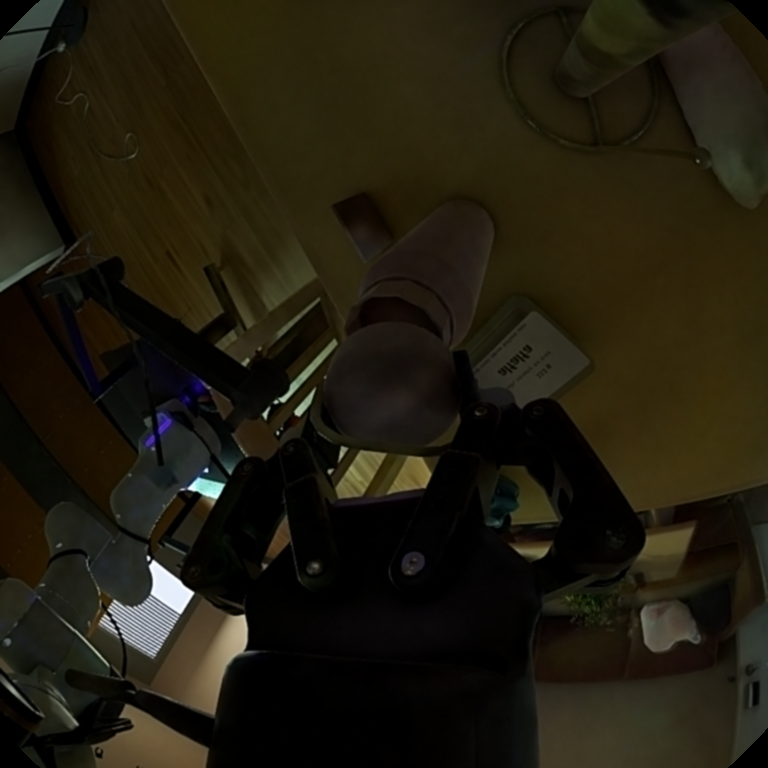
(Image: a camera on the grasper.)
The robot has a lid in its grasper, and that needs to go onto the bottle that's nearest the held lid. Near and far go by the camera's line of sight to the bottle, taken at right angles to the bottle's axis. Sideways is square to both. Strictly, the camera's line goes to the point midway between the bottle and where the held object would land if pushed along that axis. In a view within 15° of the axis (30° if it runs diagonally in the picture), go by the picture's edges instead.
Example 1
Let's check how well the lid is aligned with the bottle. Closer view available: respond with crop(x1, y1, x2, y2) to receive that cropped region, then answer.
crop(260, 260, 520, 520)
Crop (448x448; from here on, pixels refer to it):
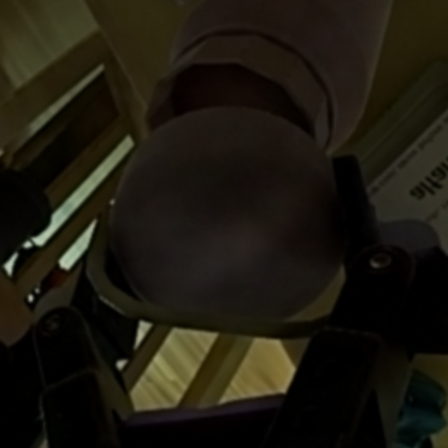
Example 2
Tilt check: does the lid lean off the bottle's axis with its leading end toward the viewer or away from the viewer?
Away
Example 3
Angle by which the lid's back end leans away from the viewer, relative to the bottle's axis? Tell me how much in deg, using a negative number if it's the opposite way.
-10
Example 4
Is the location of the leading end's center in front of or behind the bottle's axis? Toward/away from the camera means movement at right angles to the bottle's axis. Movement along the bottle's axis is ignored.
Behind
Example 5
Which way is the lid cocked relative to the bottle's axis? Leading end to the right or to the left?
Left
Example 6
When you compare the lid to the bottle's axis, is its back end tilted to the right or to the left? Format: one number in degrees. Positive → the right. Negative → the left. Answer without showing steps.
13
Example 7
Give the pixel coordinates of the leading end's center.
(230, 207)
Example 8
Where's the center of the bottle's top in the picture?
(228, 140)
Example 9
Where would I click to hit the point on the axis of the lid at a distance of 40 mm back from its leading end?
(222, 311)
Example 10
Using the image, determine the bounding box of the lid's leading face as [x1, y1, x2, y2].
[120, 105, 341, 289]
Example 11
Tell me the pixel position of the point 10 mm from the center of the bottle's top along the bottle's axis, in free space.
(217, 158)
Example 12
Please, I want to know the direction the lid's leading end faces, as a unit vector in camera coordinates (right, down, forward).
[0.06, -0.57, 0.82]
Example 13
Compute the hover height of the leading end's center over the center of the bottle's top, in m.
0.0210 m
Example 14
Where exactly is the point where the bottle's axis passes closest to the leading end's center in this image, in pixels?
(203, 180)
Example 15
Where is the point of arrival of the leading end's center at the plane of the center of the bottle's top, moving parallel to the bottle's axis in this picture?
(252, 164)
